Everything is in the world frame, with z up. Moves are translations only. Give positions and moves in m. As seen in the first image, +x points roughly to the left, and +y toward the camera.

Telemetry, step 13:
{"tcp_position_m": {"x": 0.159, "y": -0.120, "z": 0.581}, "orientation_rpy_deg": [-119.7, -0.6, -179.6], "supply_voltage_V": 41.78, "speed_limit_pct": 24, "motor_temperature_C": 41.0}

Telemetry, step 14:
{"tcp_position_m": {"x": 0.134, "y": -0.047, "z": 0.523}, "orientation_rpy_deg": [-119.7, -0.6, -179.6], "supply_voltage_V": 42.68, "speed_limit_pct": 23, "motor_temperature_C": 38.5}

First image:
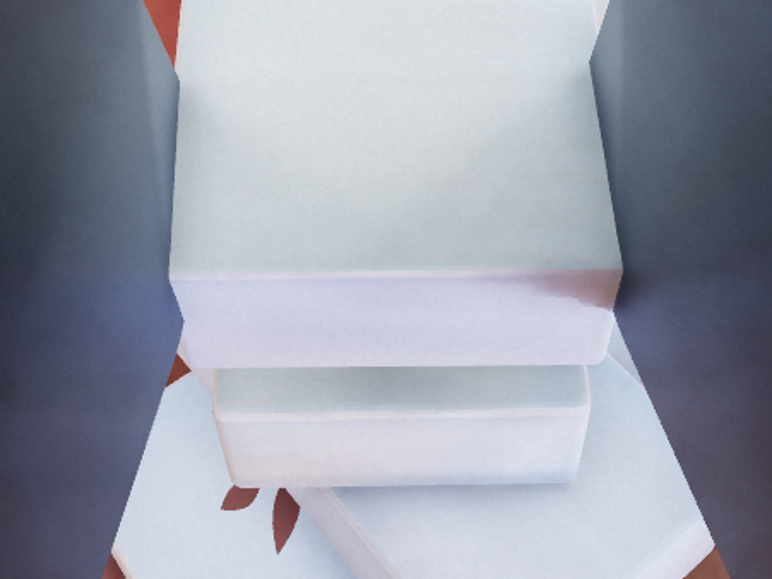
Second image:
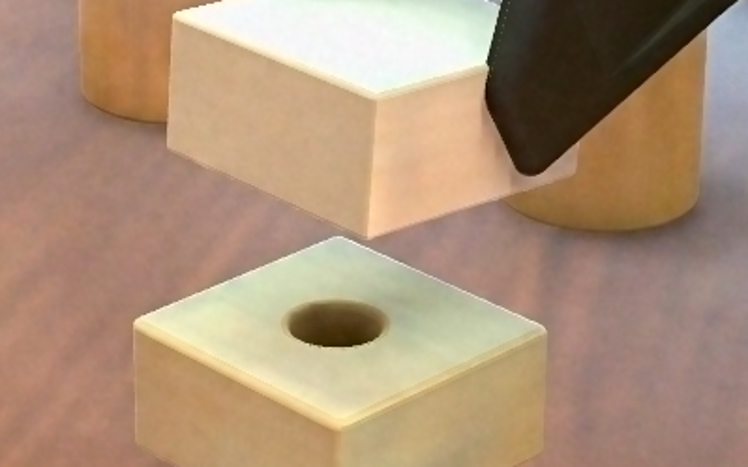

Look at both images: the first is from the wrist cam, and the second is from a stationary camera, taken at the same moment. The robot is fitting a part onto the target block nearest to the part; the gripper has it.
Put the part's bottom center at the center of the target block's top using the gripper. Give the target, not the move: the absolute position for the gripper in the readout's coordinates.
{"x": 0.134, "y": -0.051, "z": 0.506}
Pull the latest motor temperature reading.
38.5 C
